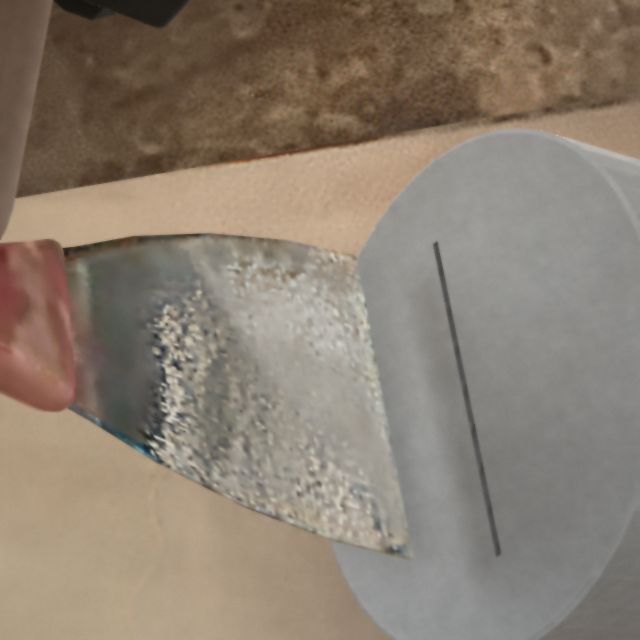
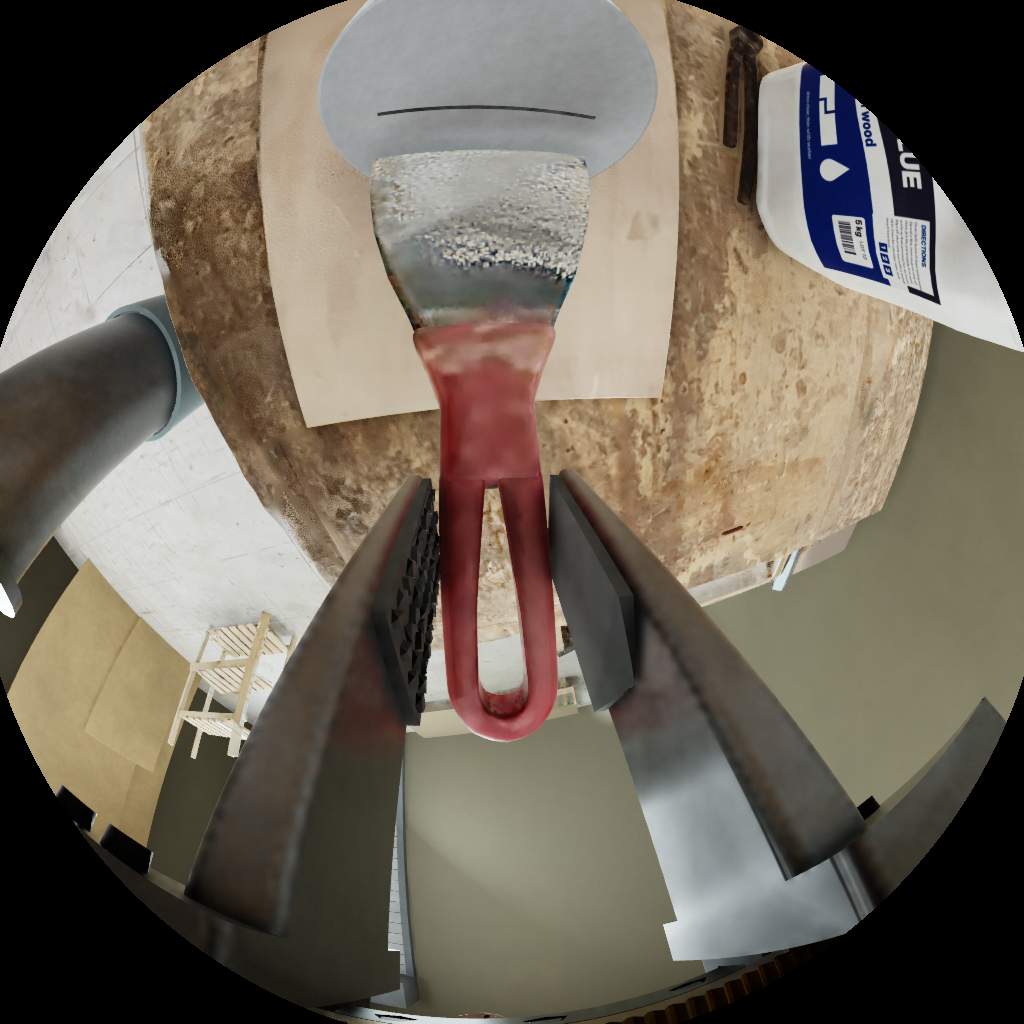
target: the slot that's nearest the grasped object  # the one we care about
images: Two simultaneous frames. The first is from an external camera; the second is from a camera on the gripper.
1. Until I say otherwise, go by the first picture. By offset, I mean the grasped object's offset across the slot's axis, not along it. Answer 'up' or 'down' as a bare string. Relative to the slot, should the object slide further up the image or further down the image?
up

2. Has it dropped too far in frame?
Yes

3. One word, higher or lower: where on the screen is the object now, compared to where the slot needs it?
lower

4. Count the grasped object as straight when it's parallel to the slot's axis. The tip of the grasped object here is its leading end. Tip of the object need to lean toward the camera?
Yes

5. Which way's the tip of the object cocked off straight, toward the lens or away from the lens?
Away

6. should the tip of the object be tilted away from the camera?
no

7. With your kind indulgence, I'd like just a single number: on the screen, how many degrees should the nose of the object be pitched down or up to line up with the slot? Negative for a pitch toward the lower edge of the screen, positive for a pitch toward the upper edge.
+2.6°

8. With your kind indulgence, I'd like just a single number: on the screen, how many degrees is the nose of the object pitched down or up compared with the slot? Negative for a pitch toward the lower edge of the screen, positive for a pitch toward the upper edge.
-2.6°

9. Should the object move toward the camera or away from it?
toward

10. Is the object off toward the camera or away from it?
away
